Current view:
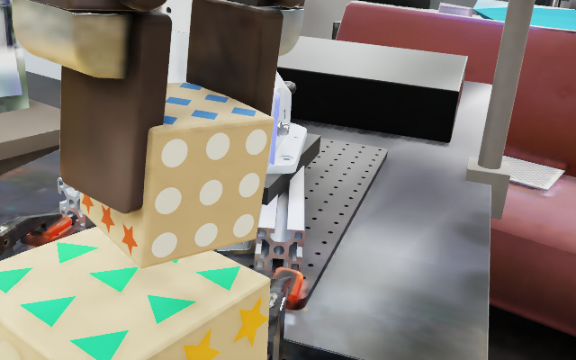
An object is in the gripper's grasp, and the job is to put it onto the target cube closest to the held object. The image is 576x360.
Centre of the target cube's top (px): (115, 275)
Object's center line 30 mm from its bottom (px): (177, 100)
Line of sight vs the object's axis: 62 degrees
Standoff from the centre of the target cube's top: 17 mm
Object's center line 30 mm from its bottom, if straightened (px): (167, 99)
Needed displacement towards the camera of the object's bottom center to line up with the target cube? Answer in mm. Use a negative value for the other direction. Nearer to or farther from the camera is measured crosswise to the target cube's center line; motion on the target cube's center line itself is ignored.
-7
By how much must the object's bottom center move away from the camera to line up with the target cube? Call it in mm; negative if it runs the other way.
+7
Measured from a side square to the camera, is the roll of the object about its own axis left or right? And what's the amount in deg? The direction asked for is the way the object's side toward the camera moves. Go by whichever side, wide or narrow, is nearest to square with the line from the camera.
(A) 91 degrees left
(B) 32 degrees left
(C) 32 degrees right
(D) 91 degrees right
C
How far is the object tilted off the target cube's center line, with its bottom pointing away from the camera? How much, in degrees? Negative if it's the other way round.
+2
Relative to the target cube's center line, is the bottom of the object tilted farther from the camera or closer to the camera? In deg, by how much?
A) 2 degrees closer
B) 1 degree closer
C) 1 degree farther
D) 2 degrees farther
D
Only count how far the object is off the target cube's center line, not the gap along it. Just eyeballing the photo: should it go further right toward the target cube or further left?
It should go further left.
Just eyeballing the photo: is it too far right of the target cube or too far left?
It's too far right.
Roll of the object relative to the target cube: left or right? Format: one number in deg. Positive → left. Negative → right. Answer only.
+12
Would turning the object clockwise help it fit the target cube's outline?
No.
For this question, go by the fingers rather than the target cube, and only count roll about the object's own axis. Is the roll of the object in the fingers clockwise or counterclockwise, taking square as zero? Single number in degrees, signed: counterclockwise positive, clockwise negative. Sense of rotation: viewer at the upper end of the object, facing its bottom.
-13
